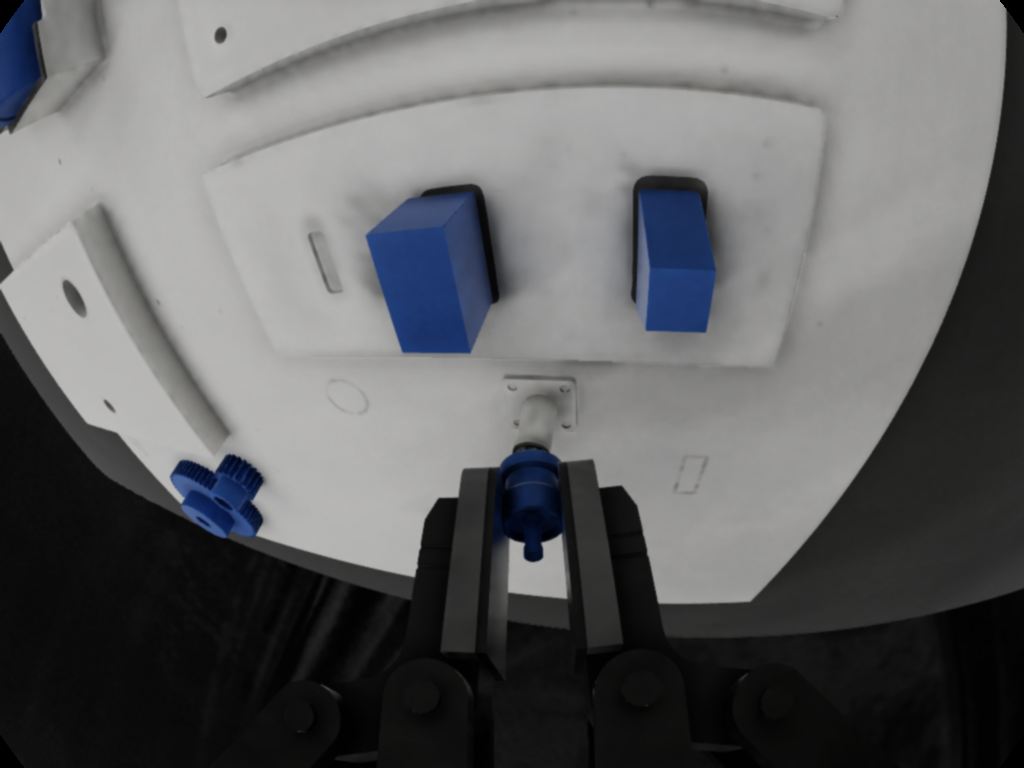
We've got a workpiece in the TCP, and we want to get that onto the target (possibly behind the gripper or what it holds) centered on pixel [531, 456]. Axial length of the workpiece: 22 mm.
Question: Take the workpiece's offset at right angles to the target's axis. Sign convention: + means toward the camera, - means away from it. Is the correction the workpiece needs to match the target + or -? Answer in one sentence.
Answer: The correction is +.
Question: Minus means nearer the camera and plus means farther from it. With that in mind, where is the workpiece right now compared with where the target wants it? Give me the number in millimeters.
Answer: +2 mm
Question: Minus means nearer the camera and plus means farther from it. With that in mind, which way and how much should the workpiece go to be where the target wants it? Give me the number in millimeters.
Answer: -2 mm
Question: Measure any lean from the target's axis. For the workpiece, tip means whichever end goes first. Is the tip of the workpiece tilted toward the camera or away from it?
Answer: away
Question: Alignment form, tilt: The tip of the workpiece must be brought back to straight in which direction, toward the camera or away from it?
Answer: The tip must be brought back 7° toward the camera.
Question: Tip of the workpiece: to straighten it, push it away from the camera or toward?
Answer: Toward
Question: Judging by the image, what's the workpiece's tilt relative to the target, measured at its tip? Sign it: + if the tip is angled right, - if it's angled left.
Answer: -9°
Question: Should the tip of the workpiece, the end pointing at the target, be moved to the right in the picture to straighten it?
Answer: Yes
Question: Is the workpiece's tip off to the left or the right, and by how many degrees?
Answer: The left, 9°
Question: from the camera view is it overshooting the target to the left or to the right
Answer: to the right
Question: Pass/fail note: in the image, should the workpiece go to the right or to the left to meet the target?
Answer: To the left
